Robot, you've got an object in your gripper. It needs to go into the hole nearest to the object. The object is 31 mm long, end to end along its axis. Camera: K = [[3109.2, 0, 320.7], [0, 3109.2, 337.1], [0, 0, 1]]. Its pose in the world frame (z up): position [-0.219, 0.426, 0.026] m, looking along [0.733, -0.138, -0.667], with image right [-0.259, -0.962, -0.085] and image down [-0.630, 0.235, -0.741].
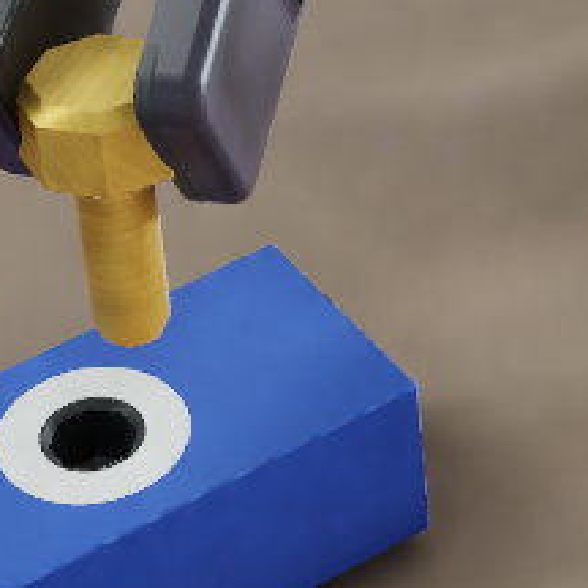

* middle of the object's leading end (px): [133, 330]
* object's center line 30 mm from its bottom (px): [99, 79]
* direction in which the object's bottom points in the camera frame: [0.07, 0.80, 0.60]
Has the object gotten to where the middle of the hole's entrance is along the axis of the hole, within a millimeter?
no
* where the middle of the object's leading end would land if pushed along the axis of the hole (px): [156, 467]
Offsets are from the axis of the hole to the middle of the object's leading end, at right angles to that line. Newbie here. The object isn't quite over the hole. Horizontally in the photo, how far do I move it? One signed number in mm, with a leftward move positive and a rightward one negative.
+6.0 mm
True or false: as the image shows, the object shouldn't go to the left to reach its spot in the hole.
False
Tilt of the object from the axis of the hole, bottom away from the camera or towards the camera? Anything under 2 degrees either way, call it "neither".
towards
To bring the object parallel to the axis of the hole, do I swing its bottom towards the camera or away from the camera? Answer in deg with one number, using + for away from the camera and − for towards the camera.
5
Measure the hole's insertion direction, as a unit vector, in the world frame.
[0.00, 0.00, -1.00]
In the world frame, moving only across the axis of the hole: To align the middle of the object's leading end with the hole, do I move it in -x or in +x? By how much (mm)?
+x, 7.2 mm
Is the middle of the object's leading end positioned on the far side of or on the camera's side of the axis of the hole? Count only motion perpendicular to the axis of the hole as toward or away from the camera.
camera's side
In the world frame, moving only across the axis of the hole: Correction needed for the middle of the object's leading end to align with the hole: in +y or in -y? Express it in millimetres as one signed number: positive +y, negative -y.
5.4
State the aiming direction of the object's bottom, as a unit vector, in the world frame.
[-0.08, 0.04, -1.00]
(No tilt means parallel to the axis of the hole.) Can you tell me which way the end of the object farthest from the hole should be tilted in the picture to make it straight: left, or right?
Left
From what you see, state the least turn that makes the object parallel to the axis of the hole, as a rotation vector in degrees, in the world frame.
[-2, -5, 0]
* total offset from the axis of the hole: 9.0 mm
